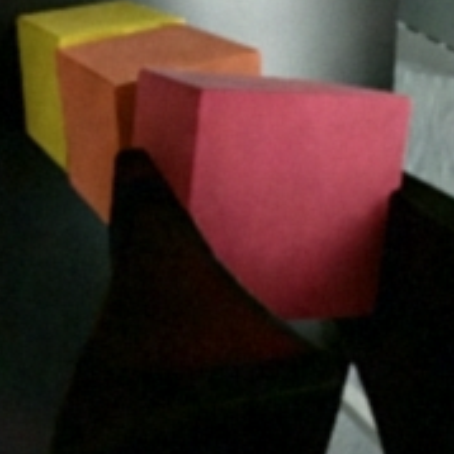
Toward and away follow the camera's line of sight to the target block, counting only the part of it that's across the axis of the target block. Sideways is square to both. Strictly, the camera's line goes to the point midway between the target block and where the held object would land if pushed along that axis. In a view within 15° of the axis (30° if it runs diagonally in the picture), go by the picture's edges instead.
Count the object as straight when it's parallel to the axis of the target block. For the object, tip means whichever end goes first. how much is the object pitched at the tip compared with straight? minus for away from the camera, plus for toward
-15°
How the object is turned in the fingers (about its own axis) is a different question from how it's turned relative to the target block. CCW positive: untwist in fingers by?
+6°
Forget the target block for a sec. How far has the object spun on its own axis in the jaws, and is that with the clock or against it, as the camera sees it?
6 degrees with the clock
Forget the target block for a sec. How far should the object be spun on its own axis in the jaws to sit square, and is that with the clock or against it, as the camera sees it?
6 degrees against the clock
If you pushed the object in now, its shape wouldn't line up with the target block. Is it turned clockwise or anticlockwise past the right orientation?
It's turned clockwise past it.
